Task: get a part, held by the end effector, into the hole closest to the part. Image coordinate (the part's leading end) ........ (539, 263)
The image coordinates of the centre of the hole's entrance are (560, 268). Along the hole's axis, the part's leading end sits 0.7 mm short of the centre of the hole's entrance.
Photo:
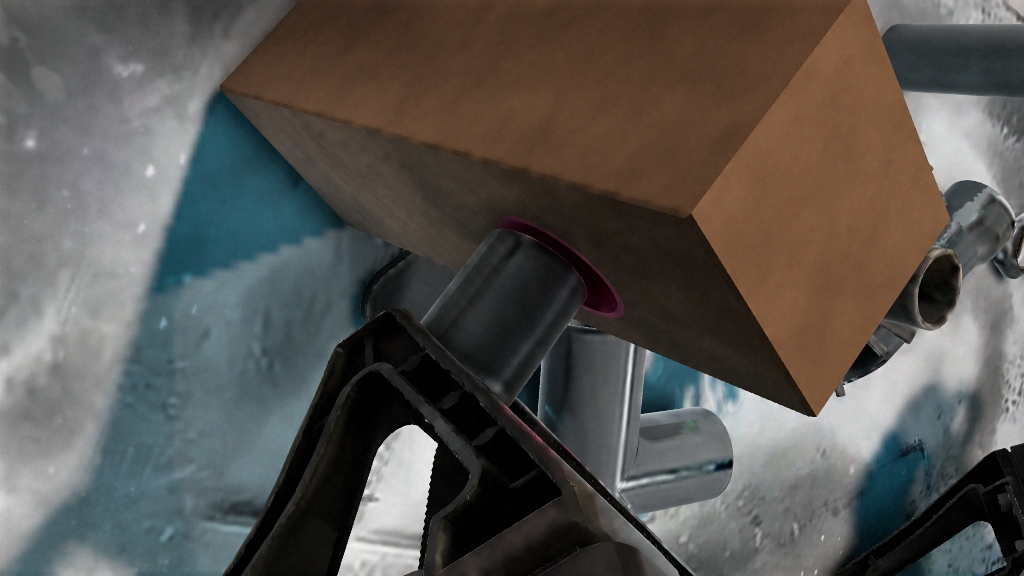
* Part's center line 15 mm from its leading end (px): (486, 334)
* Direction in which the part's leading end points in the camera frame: [0.57, -0.76, 0.33]
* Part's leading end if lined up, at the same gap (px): (557, 271)
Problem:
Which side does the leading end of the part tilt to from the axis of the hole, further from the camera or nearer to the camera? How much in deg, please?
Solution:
5° further
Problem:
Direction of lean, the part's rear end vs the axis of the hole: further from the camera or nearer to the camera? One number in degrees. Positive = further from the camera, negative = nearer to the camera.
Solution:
-5
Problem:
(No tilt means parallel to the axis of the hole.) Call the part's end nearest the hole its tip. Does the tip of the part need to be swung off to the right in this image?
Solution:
Yes.
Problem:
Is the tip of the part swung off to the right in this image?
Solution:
No.
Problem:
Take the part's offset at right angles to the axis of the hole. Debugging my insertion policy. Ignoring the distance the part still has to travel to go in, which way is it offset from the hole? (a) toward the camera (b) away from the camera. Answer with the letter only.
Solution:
b
